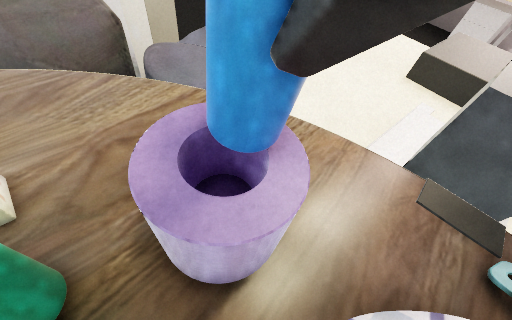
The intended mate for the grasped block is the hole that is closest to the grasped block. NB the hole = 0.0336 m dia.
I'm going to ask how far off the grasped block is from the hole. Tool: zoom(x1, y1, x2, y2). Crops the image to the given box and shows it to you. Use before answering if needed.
zoom(70, 0, 350, 280)
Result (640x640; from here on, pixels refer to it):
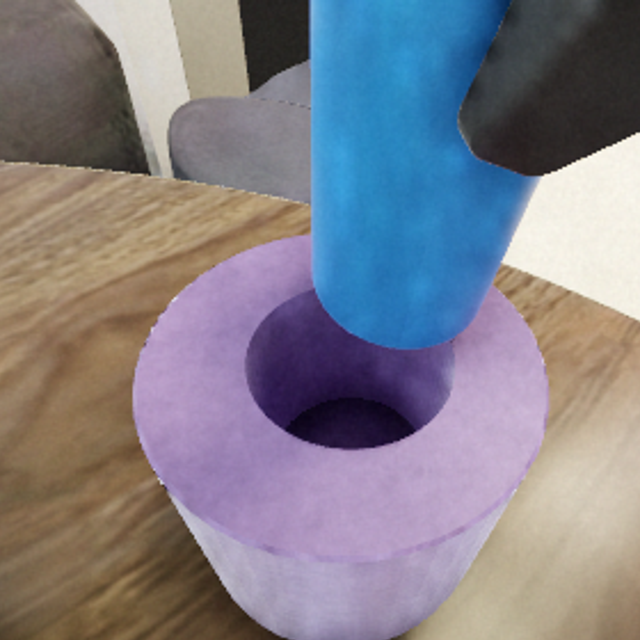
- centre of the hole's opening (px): [353, 356]
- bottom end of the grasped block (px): [399, 278]
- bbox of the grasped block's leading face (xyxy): [312, 216, 481, 352]
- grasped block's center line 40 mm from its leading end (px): [452, 39]
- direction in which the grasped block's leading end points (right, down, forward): [-0.18, 0.50, 0.85]
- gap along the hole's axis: 4 mm
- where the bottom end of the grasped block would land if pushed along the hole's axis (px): [397, 296]
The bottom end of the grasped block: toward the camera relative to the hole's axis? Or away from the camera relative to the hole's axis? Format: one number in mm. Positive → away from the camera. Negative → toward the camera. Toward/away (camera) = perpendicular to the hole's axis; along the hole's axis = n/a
15
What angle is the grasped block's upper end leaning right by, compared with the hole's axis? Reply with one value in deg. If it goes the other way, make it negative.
3
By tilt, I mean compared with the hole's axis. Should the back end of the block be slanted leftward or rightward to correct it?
It should be slanted leftward.
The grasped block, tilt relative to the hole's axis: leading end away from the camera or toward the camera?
away
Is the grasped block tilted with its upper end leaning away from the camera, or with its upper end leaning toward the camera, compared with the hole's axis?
toward
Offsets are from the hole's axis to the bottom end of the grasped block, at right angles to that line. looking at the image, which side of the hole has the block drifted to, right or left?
right
